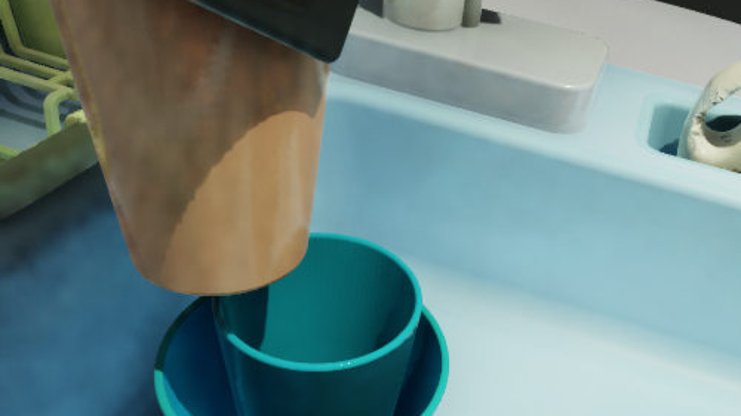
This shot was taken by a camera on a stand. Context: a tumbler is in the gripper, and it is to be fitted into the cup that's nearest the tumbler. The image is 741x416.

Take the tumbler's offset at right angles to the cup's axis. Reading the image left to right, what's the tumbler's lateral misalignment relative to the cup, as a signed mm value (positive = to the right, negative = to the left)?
-17.7 mm
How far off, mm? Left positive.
17.7 mm
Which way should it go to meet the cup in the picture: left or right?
Right
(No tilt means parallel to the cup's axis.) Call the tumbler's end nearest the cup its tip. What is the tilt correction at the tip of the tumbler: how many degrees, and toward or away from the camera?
4° away from the camera
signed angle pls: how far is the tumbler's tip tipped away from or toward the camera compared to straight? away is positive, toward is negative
-4°
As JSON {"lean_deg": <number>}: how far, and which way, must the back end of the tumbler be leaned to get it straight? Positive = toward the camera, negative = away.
{"lean_deg": 4}
